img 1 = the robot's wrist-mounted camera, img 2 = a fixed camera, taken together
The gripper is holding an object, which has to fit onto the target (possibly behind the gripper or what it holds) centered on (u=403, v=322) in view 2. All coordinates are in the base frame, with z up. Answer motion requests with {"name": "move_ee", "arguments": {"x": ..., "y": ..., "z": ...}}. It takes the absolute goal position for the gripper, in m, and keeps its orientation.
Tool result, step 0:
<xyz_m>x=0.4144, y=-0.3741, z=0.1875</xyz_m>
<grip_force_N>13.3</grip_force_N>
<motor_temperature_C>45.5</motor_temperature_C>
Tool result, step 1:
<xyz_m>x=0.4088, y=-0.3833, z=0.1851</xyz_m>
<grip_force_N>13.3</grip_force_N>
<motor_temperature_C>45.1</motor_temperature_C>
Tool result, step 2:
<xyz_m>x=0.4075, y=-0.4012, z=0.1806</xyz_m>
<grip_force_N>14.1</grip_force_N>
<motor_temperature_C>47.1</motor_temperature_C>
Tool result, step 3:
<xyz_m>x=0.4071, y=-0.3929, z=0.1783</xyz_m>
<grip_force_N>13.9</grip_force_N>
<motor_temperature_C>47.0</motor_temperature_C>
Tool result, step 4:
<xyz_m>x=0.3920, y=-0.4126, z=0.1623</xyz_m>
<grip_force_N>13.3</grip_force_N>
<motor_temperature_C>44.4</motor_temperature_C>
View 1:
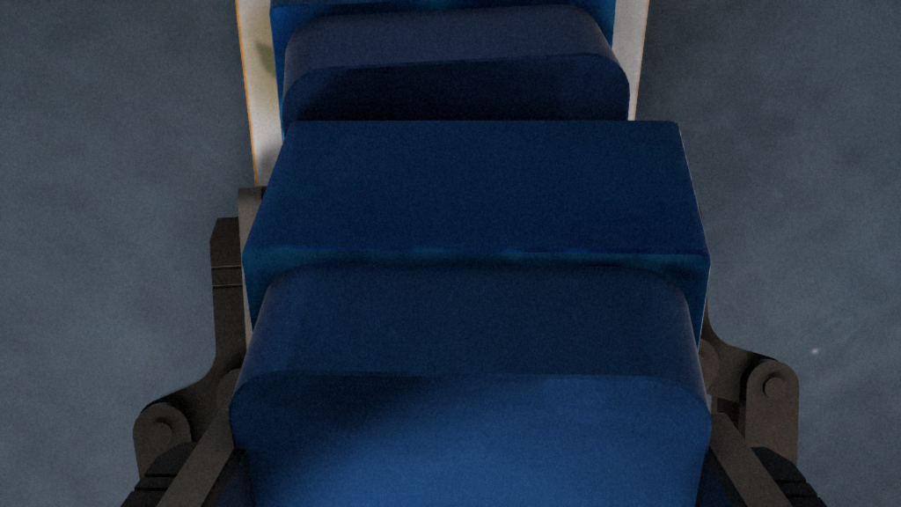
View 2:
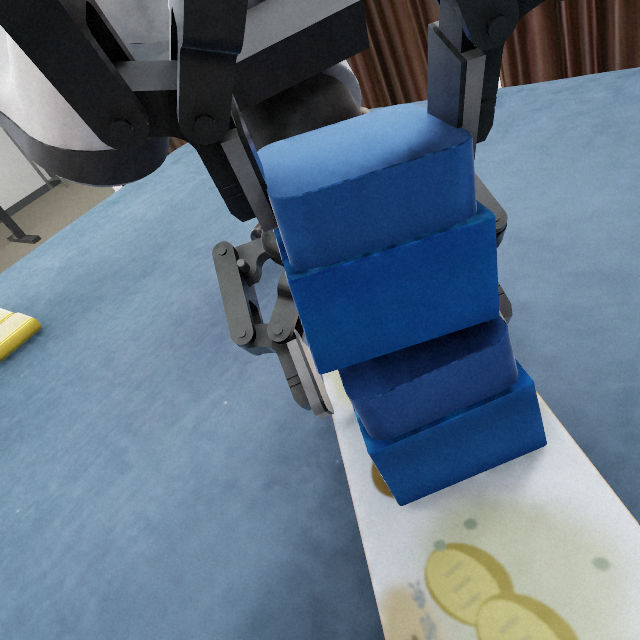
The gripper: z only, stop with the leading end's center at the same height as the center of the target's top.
{"name": "move_ee", "arguments": {"x": 0.3920, "y": -0.4126, "z": 0.1550}}

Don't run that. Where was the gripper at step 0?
x=0.4144, y=-0.3741, z=0.1875
